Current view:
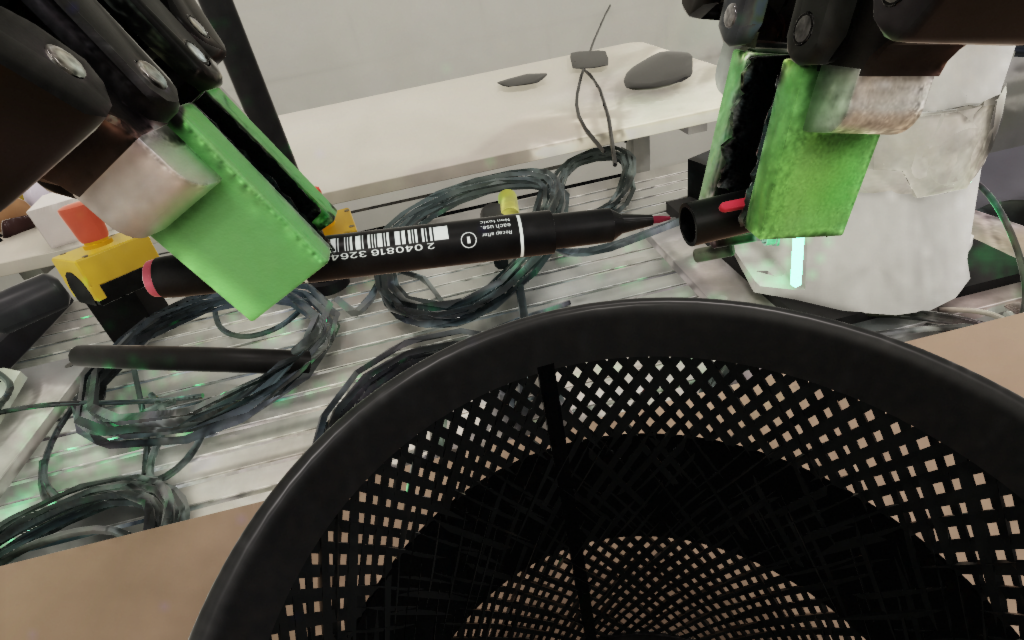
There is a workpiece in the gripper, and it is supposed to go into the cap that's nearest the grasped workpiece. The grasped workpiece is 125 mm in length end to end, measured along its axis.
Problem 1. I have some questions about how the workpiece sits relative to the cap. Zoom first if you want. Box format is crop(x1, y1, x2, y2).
crop(580, 110, 730, 260)
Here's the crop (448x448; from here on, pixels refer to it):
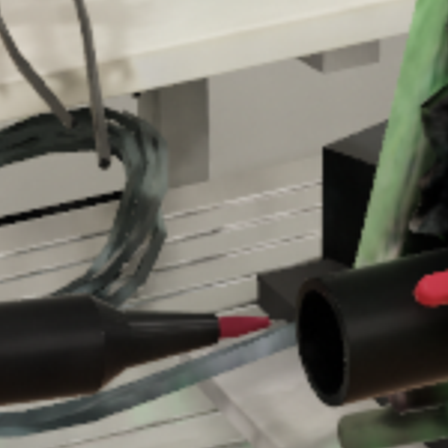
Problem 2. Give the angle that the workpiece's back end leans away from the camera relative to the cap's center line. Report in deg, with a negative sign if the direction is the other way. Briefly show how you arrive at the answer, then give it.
Leading end at (270, 322)
20 mm back along its center line: (42, 349)
If it were straight, that would be at (43, 375)
The difference has a component of 3.2 px toward the camera
At about 2.64 px/mm, that's 3.2 / 2.64 = 1.2 mm
Its back end leans asin(1.2 / 20) = 3° that way, so its leading end points away from the camera
So: -3
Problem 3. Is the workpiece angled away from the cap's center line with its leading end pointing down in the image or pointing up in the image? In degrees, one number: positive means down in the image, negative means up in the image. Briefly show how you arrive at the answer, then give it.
Leading end at (270, 322)
20 mm back along its center line: (42, 349)
If it were straight, that would be at (43, 375)
The difference has a component of 25.7 px up in the image
At about 12.02 px/mm, that's 25.7 / 12.02 = 2.1 mm
Its back end leans asin(2.1 / 20) = 6° that way, so its leading end points down in the image
So: +6
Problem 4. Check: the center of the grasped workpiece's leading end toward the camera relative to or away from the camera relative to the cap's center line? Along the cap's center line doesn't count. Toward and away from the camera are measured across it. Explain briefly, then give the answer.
Leading end at (270, 322), cap at (321, 343)
Gap along the axis ≈ 2.2 mm
Pushed straight in, it lands at (296, 316)
Its miss has a component of 19.5 px away from the camera
Scale that way ≈ 4.54 px/mm
Offset = 19.5 / 4.54 = 4.3 mm
So: away
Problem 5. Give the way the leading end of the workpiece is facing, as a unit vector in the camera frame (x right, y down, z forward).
[0.98, -0.13, 0.11]
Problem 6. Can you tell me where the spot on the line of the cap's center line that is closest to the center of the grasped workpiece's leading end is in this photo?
(295, 349)
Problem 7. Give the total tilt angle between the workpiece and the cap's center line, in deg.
7 degrees
